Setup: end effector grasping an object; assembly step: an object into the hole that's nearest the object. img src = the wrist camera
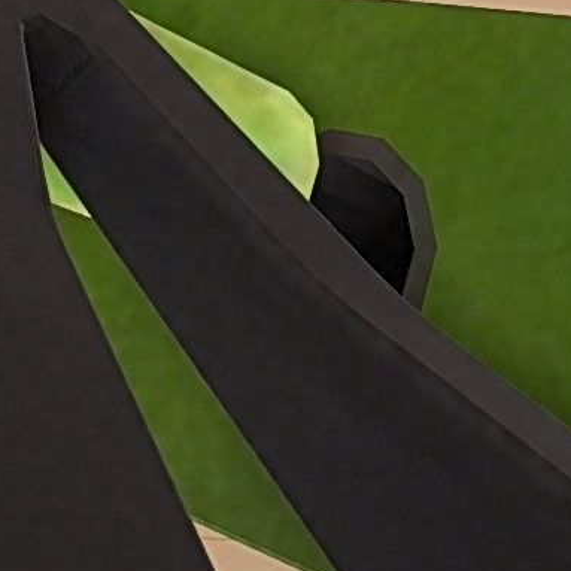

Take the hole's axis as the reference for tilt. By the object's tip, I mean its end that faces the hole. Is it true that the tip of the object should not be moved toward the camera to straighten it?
Yes

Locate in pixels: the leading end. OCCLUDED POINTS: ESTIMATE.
[255, 178]

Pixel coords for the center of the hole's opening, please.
[321, 255]

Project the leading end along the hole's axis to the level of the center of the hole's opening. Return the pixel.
[336, 217]

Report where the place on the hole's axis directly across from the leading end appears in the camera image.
[239, 218]
